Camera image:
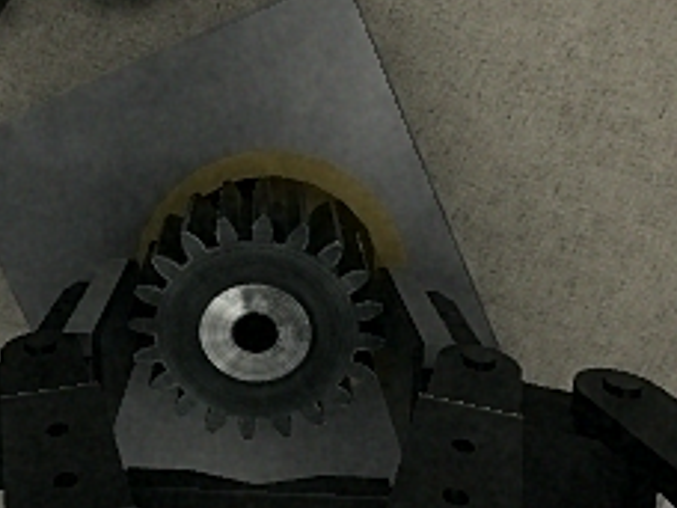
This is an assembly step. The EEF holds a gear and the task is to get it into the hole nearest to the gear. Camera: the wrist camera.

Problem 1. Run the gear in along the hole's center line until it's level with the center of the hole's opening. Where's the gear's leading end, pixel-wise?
(256, 275)
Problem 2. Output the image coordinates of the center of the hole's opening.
(270, 285)
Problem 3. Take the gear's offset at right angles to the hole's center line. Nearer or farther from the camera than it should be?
nearer
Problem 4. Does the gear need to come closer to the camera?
No.
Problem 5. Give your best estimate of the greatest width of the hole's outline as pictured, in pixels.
223
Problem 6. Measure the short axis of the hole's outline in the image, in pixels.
211
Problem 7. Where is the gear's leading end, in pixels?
(256, 282)
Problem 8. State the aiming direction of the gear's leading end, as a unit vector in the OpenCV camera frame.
[0.06, -0.29, 0.95]
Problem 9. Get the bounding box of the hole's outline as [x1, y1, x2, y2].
[159, 176, 382, 389]
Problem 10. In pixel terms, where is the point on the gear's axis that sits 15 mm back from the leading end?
(255, 319)
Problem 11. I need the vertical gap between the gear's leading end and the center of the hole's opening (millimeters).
4.5
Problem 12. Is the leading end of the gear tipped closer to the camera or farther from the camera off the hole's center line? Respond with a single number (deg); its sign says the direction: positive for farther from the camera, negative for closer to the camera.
-8
